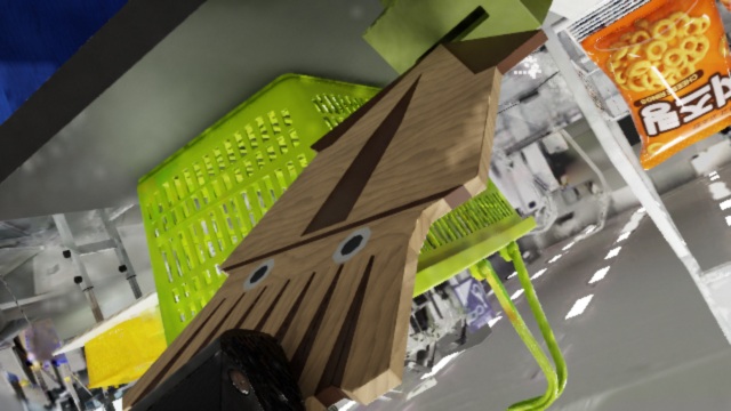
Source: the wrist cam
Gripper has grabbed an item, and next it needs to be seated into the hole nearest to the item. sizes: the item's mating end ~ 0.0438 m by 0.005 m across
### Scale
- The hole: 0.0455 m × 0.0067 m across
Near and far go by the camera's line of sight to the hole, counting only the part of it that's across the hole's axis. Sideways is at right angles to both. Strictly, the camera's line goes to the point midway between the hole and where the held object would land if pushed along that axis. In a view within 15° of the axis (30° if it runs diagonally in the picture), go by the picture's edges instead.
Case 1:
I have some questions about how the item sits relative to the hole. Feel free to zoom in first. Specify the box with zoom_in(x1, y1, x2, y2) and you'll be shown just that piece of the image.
zoom_in(250, 0, 580, 330)
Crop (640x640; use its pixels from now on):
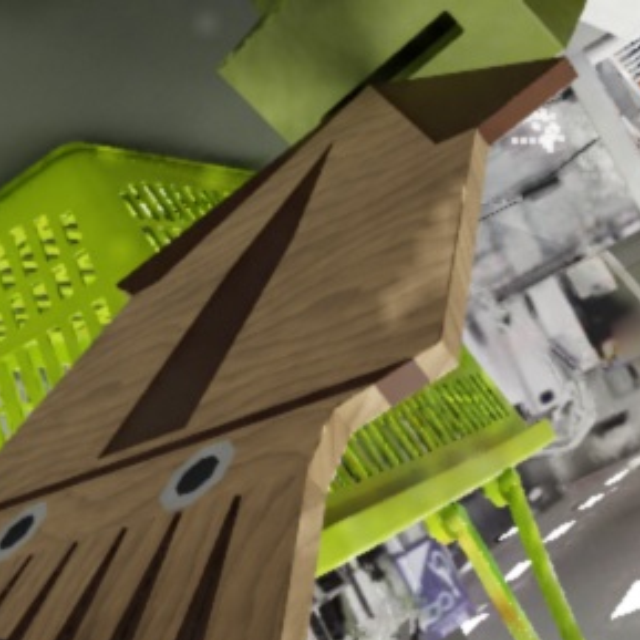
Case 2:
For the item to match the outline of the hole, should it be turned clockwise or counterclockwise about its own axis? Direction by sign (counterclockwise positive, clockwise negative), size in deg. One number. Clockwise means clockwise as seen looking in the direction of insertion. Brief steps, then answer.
Across its leading end, its midline runs from [369, 85] to [380, 101]
Matched to the hole, that would run from [367, 85] to [382, 100]
So it's rolled about 10° clockwise
Final answer: 10
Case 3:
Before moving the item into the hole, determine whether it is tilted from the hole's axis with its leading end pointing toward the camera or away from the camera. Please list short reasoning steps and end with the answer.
Leading end at [375, 93]
50 mm back along its center line: [302, 208]
If it were straight, that would be at [303, 203]
The difference has a component of 5.0 px away from the camera
At about 3.68 px/mm, that's 5.0 / 3.68 = 1.4 mm
Its rear end leans asin(1.4 / 50) = 2° that way, so its leading end points toward the camera
Final answer: toward
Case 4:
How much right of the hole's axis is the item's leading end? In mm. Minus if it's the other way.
-0.5
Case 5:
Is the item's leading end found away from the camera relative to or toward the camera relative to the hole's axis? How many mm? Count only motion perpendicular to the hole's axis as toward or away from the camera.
4.0 mm away
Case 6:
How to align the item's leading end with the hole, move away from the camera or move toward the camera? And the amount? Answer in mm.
4.0 mm toward
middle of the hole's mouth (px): [387, 78]
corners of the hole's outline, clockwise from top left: [317, 120], [445, 9], [465, 31], [335, 139]
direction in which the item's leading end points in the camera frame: [0.39, -0.66, 0.64]
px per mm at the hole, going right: 4.2
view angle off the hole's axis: 32°
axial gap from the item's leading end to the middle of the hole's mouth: 2.2 mm
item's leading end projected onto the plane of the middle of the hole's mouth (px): [377, 89]
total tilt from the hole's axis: 2°
